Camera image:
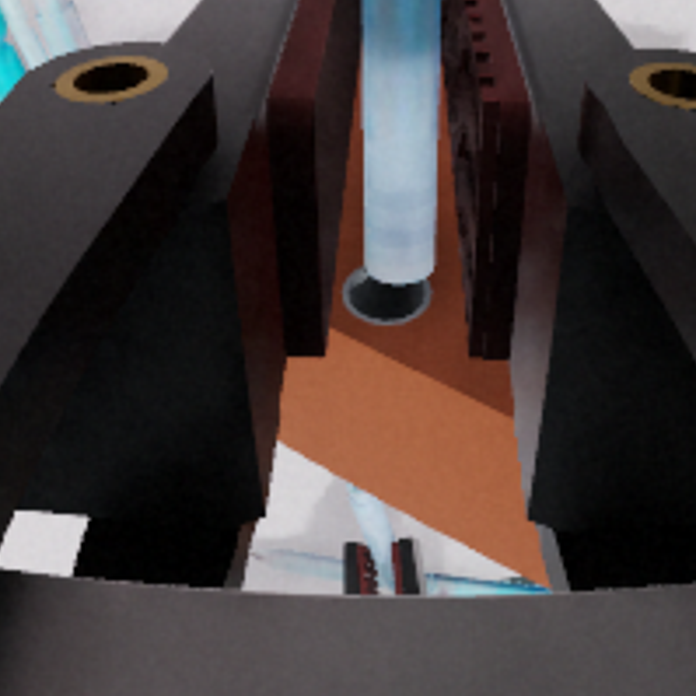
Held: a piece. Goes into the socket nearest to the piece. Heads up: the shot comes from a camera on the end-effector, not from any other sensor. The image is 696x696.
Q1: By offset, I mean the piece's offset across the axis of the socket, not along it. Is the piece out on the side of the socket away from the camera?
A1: Yes

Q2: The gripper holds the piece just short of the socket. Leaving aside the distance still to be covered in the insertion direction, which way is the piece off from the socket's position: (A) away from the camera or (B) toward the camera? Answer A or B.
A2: A

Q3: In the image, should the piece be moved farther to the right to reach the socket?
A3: No

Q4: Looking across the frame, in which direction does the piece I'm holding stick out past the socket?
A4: To the right.

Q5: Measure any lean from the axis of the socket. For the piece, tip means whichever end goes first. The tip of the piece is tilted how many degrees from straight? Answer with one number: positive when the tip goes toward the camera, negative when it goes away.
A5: +11.7°
